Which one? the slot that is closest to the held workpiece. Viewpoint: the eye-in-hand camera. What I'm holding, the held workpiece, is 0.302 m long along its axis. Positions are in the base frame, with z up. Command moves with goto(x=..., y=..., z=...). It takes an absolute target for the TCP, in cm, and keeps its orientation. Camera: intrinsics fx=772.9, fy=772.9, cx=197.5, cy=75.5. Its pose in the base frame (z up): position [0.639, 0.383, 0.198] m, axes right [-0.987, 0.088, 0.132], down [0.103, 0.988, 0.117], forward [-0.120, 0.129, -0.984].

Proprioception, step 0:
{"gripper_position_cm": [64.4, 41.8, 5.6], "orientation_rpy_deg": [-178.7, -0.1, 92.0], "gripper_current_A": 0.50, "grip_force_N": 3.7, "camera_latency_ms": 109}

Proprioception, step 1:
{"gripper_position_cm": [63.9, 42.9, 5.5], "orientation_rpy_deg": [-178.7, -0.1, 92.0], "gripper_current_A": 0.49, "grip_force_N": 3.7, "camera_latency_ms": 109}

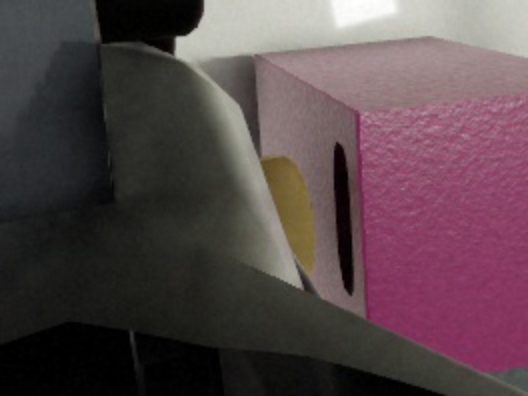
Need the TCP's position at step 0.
[64.4, 41.8, 5.6]
